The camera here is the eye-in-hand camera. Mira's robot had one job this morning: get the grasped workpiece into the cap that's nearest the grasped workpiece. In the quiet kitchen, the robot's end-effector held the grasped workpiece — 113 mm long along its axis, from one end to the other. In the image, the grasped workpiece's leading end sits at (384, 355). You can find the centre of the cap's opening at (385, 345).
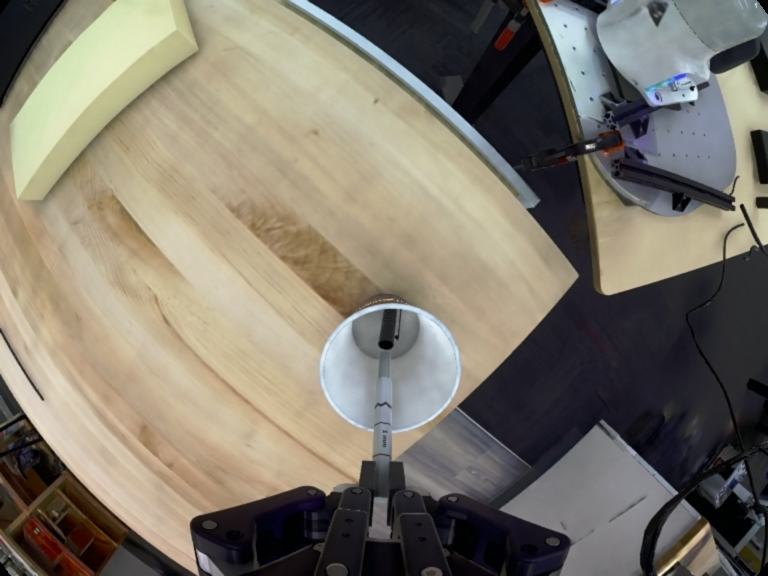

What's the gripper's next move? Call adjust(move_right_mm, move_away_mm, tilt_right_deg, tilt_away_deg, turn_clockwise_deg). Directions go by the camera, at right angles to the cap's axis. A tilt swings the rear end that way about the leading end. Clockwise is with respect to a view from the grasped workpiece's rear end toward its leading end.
adjust(-0.3, -2.1, -4, 9, 0)
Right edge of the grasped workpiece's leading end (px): (390, 355)
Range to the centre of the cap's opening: 24.9 cm
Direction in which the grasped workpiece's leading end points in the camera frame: [0.02, -0.53, 0.85]
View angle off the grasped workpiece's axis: 44 deg
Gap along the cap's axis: 8.4 mm
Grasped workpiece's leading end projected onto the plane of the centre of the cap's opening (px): (385, 346)
